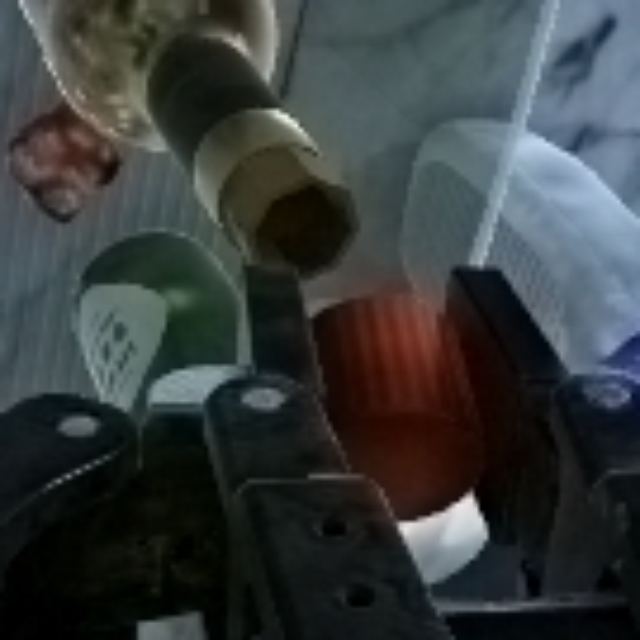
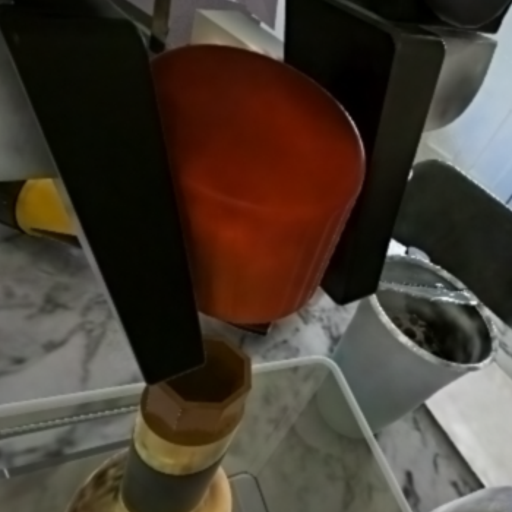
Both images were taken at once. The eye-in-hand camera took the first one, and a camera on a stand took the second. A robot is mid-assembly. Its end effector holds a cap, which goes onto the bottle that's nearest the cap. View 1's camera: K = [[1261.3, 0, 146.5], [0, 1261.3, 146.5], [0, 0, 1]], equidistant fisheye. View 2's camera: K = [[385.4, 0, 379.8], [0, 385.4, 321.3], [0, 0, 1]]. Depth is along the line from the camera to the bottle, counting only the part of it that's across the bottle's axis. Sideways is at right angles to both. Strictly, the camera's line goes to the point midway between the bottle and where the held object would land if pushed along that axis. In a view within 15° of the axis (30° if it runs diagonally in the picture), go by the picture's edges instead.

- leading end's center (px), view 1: [372, 355]
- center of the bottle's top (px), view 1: [302, 232]
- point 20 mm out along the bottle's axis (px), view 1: [350, 300]
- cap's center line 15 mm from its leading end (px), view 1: [388, 443]
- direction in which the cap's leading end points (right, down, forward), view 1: [0.00, -0.61, 0.79]
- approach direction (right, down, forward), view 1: [-0.23, -0.42, 0.88]
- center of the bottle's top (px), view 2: [205, 369]
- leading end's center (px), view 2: [242, 251]
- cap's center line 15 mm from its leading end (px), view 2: [261, 178]
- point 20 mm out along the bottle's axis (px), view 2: [229, 302]
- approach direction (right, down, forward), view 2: [-0.48, 0.63, 0.61]
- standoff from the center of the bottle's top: 32.1 mm
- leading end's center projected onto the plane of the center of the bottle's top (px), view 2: [200, 374]
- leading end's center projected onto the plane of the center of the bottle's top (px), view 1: [293, 238]
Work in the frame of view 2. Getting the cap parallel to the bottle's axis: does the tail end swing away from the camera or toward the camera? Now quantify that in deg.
18° away
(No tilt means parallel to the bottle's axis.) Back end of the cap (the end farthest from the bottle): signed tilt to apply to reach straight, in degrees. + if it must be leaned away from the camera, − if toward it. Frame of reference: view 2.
18°
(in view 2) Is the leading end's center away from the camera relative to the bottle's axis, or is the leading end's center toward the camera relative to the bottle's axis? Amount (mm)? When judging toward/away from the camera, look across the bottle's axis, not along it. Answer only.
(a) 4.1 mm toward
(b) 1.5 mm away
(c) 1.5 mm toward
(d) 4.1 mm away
c
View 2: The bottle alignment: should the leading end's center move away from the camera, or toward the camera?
away
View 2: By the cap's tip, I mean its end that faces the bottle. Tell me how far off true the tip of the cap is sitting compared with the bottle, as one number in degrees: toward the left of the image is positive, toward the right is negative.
-2°
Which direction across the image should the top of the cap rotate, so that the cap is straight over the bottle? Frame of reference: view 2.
Right
